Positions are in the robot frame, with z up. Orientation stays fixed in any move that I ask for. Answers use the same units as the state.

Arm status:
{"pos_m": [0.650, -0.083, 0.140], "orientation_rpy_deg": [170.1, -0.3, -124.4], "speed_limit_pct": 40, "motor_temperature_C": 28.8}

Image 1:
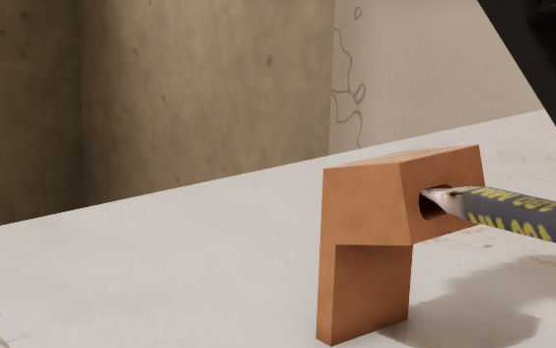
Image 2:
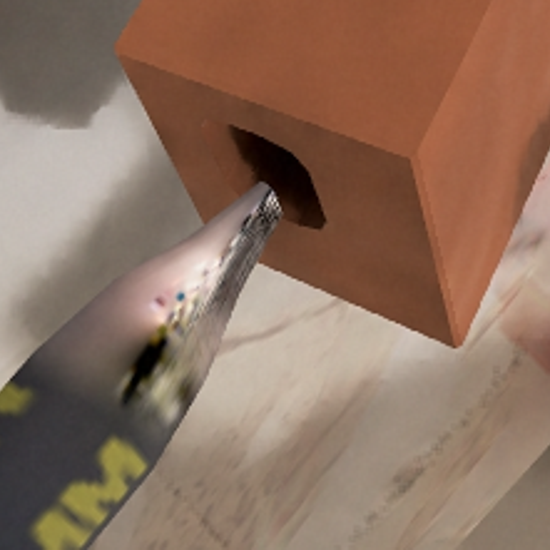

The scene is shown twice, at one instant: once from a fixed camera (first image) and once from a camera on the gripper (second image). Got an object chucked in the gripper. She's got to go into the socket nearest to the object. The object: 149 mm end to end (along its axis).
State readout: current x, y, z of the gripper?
[0.650, -0.083, 0.140]
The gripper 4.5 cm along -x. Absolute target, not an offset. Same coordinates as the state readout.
[0.605, -0.083, 0.140]
